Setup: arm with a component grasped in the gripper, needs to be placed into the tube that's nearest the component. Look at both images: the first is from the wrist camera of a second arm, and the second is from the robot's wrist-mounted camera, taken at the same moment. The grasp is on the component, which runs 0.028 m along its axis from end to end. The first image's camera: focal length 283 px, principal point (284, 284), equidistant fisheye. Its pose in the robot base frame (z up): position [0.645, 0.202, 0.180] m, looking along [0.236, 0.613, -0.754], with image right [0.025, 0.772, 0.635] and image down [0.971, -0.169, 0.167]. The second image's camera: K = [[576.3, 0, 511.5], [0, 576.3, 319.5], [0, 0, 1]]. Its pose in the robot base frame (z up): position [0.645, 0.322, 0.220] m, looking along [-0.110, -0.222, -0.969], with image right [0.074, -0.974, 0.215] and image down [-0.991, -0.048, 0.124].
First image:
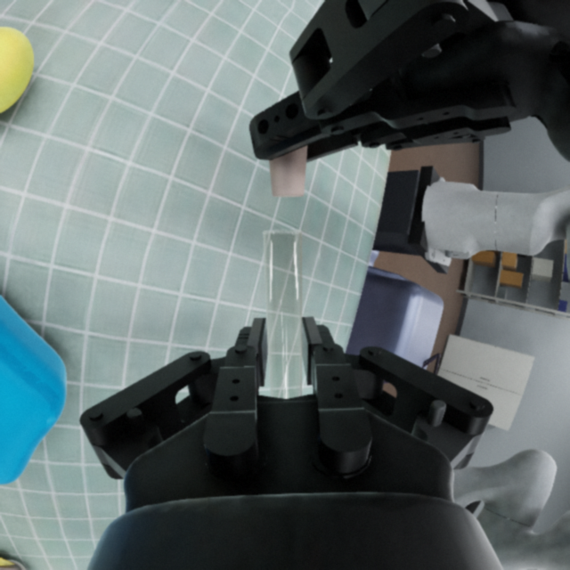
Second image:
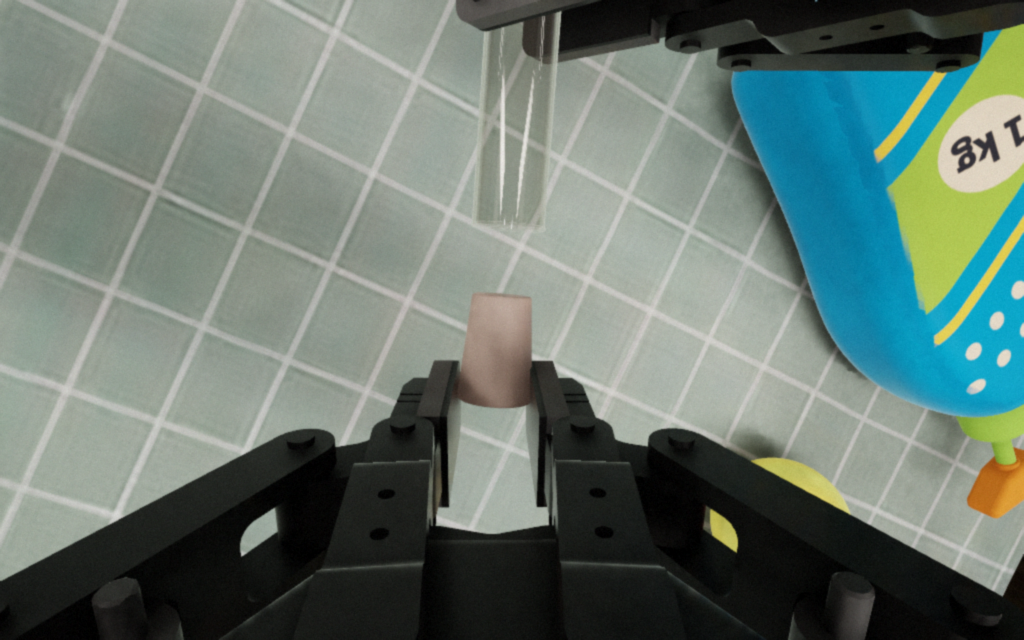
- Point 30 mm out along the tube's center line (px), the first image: (281, 170)
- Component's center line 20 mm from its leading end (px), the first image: (287, 156)
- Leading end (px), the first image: (288, 196)
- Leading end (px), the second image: (502, 294)
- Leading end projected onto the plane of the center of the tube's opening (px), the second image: (506, 228)
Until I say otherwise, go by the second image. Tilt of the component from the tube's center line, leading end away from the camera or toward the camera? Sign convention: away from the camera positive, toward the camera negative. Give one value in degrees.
1
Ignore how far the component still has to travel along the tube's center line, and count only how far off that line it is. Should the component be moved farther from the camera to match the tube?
Yes
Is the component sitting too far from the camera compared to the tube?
No
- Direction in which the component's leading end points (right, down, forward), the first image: [0.01, 0.97, 0.24]
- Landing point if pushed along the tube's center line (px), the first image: (288, 230)
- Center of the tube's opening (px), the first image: (282, 230)
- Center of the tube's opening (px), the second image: (508, 229)
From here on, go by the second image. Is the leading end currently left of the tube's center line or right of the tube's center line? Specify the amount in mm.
Left, 0.3 mm
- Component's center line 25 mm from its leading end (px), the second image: (495, 389)
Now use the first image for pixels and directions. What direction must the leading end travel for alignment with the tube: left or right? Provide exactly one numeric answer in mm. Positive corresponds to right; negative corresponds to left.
-3.2
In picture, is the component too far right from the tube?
Yes
